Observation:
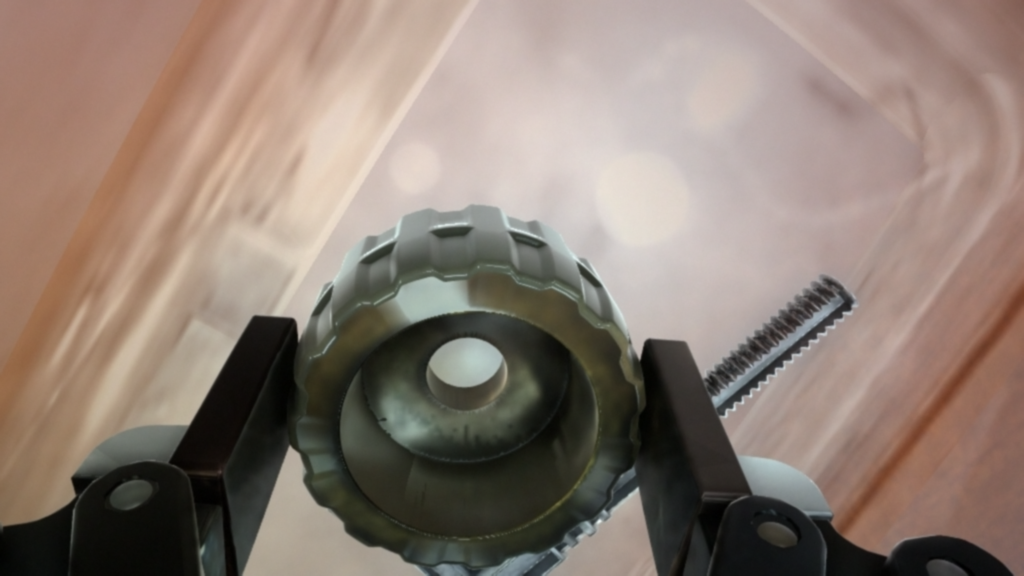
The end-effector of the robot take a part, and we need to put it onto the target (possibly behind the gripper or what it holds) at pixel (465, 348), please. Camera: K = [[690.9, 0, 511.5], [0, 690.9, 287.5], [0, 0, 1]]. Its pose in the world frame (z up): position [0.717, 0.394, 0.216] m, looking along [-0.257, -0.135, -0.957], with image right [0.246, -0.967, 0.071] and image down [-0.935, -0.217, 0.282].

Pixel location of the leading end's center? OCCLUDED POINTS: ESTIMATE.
(465, 351)
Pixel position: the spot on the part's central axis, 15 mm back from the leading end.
(468, 388)
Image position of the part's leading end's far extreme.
(467, 479)
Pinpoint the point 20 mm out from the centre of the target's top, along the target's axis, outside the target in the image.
(466, 389)
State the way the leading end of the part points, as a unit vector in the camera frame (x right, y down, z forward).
[-0.10, -0.35, 0.93]
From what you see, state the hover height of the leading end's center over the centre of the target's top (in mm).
3.0
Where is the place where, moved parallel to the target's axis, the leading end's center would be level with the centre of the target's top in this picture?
(465, 346)
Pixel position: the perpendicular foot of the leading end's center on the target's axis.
(465, 354)
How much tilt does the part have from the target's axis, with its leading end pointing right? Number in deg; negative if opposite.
-2
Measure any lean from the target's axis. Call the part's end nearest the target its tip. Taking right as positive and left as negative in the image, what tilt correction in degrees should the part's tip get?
2°
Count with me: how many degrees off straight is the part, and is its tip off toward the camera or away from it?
4 degrees, toward the camera.
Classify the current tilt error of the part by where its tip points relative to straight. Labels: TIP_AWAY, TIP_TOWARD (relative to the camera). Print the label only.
TIP_TOWARD
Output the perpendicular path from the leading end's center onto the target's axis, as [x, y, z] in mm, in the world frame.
[-0.5, -0.2, 0.0]
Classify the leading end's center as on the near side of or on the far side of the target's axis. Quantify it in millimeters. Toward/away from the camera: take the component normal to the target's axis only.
0.5 mm to the near side
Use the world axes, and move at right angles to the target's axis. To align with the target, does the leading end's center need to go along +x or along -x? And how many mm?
0.5 mm -x
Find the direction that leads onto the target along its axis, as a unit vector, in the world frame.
[0.00, 0.00, -1.00]
